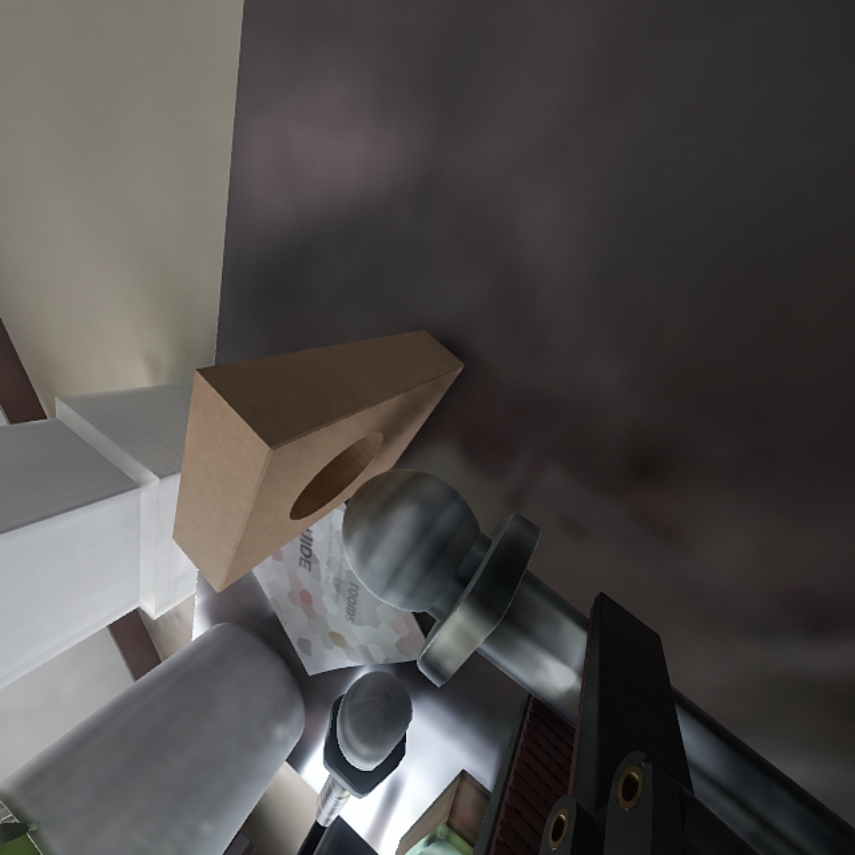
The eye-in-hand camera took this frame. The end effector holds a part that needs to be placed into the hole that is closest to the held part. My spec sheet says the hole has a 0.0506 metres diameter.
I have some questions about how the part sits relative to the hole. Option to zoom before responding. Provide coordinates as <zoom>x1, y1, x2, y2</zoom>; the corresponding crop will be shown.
<zoom>240, 410, 620, 790</zoom>
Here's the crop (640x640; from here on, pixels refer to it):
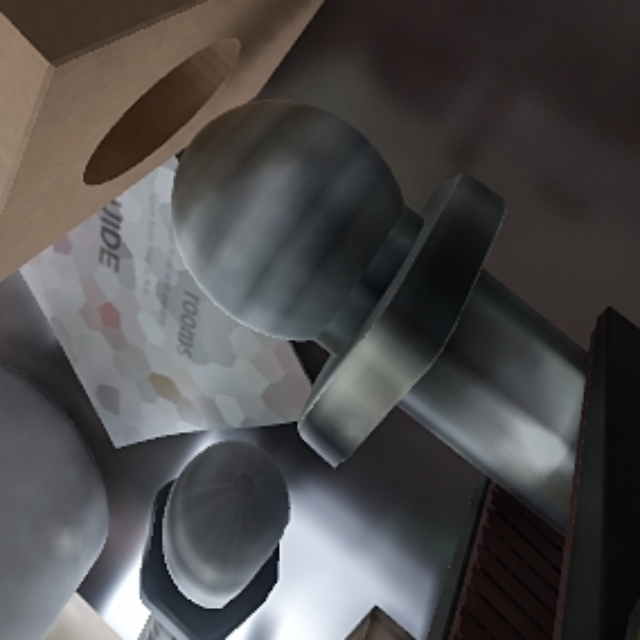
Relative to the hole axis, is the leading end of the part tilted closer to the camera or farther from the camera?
farther
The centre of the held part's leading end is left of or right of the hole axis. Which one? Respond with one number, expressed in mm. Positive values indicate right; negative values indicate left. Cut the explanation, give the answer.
0.4
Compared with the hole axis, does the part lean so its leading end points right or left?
left
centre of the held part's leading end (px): [198, 139]
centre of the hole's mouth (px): [168, 111]
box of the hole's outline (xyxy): [83, 37, 240, 185]
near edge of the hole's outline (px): [147, 90]
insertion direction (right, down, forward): [-0.72, -0.67, 0.17]
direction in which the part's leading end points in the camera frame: [-0.80, -0.55, 0.25]
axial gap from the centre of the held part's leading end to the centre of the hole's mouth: 9.1 mm
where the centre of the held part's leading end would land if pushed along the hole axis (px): [175, 116]
